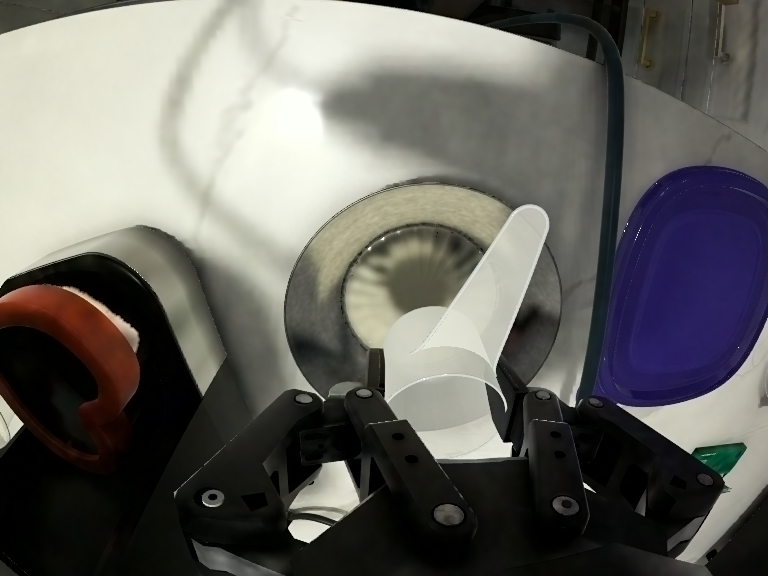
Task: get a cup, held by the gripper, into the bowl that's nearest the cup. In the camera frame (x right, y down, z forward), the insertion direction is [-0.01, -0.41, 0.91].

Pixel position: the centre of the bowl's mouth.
(427, 327)

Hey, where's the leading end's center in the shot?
(430, 344)

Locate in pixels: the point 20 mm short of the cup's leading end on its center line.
(435, 373)

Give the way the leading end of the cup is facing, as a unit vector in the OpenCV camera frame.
[-0.01, -0.49, 0.87]

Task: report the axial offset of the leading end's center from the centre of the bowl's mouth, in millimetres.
4 mm

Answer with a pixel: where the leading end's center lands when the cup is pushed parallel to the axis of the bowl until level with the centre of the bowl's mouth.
(429, 339)

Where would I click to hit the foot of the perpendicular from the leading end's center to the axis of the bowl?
(428, 332)

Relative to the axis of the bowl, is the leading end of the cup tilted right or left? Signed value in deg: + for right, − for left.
1

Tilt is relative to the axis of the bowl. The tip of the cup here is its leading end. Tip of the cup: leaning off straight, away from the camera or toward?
Toward

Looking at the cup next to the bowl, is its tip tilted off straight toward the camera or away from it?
Its tip is tilted off toward the camera.

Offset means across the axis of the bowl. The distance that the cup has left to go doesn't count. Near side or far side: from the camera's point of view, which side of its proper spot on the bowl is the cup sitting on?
Far side

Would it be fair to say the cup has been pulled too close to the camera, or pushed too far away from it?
pushed

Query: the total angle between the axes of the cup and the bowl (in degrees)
5°
